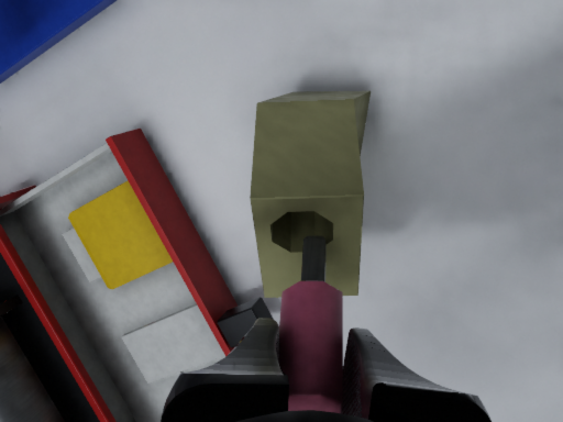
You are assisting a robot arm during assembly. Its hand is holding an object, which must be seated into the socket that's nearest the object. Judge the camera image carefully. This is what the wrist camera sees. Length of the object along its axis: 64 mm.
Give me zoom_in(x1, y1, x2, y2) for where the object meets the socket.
zoom_in(200, 142, 480, 422)
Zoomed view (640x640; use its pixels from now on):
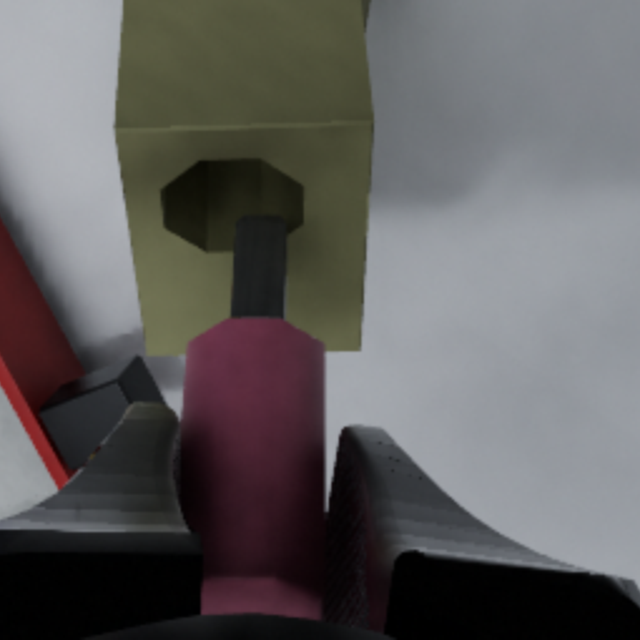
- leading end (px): (262,225)
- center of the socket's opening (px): (232,207)
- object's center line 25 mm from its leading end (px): (257,357)

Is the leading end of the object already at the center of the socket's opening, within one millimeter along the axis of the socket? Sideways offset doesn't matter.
yes
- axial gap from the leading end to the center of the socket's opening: 0.2 mm
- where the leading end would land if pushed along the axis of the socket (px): (262,224)

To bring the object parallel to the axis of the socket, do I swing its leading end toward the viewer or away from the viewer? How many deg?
away, 1 degree

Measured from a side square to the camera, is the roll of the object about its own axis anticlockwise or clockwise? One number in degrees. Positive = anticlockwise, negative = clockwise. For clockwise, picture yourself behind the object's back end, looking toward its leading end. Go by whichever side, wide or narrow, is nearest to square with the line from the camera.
4

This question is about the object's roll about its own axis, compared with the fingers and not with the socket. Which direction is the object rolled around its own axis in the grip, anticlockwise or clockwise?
anticlockwise

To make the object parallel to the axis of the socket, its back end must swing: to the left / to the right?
right

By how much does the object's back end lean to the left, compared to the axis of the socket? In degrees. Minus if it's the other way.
3

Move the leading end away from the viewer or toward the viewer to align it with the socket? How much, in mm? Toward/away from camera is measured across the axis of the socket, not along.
toward, 4.3 mm

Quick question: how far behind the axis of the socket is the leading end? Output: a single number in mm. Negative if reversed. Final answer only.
4.3
